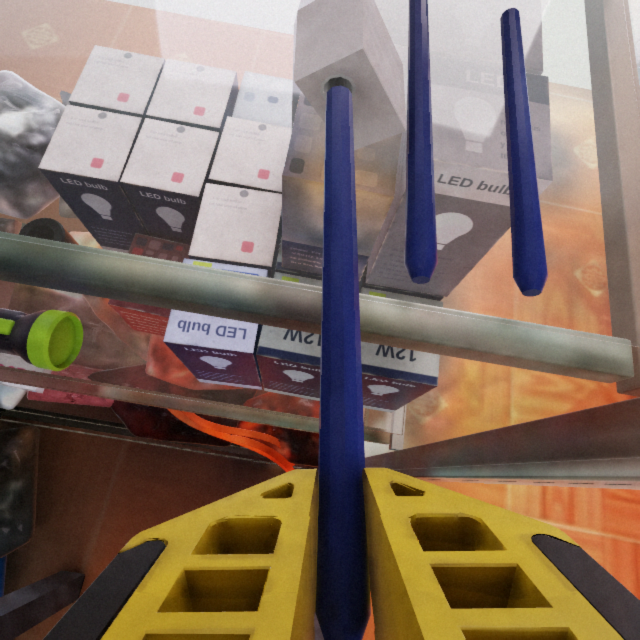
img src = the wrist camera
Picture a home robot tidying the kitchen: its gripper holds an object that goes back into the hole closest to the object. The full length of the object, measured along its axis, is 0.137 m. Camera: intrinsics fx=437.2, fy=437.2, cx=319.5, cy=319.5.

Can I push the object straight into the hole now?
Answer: No. Shift the object 6 mm away from the camera. Then guide it straight in.
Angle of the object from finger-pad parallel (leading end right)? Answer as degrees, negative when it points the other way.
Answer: 1
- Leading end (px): (338, 96)
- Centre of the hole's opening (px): (338, 89)
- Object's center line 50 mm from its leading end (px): (339, 243)
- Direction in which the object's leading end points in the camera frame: [0.01, -0.94, 0.35]
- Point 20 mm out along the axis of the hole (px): (337, 140)
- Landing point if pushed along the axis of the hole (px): (339, 72)
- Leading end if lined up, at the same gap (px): (337, 113)
